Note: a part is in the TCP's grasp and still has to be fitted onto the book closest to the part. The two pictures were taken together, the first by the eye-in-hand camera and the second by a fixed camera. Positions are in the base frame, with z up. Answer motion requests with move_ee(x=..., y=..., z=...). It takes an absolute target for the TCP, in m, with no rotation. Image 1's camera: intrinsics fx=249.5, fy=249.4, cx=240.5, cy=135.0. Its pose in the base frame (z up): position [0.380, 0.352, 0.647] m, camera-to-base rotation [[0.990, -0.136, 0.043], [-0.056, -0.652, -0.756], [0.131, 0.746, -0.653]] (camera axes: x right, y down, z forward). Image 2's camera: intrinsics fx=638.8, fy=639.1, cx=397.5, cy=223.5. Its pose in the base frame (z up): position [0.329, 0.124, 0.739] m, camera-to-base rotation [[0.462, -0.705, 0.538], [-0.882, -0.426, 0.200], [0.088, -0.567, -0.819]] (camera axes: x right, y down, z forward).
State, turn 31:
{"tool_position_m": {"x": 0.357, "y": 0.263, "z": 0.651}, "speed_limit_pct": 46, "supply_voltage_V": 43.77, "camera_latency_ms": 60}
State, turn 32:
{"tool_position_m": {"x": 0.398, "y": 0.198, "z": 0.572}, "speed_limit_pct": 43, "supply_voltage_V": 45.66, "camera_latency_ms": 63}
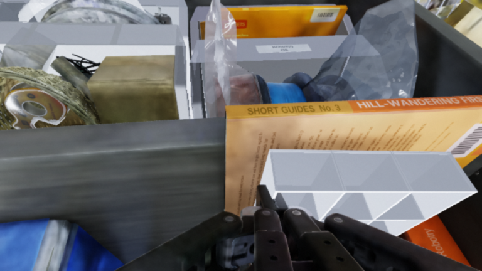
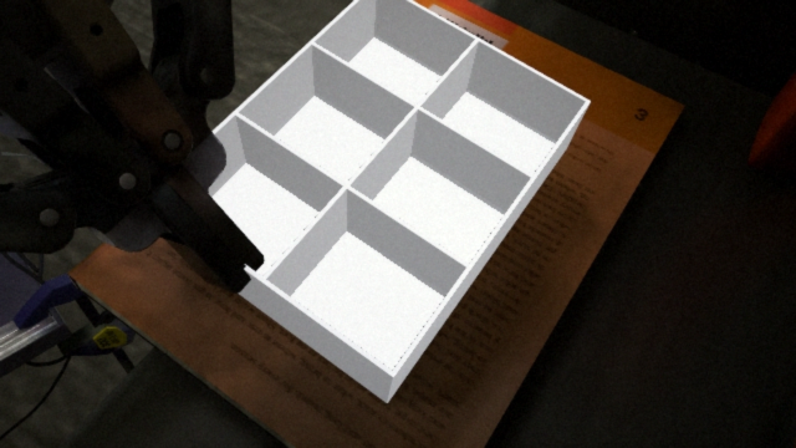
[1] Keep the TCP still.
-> move_ee(x=0.398, y=0.198, z=0.572)
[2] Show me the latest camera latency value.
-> 63 ms
